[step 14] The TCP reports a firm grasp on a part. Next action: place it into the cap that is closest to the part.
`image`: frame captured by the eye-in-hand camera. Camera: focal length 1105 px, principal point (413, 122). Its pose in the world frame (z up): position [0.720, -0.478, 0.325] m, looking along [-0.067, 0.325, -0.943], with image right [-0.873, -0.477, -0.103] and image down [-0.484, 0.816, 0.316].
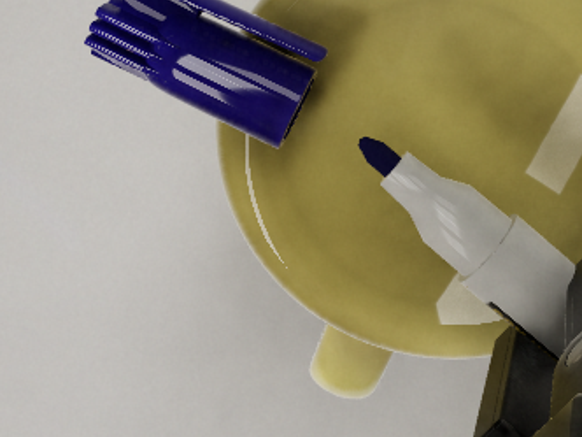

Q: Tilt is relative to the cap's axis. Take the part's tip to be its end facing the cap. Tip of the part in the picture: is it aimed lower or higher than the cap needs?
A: higher
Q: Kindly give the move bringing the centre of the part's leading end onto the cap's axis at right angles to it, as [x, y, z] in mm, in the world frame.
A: [-0.1, 3.5, -8.9]
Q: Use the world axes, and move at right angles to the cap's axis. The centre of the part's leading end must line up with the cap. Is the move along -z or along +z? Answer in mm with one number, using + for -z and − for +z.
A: 9
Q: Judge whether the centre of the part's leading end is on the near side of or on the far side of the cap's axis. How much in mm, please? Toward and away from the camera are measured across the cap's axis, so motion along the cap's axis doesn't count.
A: Unclear from this view: probably between 26 mm to the near side and 2 mm to the far side. A closer look or another angle would help.
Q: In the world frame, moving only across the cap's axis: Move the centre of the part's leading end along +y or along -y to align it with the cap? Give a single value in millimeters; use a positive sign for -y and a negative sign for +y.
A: -3
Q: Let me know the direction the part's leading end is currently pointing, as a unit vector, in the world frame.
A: [0.98, -0.19, -0.07]
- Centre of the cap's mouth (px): (298, 109)
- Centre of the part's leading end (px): (359, 138)
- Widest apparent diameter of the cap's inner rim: 75 px
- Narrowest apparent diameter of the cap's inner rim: 3 px
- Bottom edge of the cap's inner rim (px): (282, 143)
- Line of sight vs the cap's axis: 87.5 deg
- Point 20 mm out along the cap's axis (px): (400, 158)
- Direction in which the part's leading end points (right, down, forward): [-0.76, -0.65, -0.06]
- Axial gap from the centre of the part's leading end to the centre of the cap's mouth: 12 mm
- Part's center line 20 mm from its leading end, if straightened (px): (465, 190)
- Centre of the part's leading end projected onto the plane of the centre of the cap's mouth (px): (296, 108)
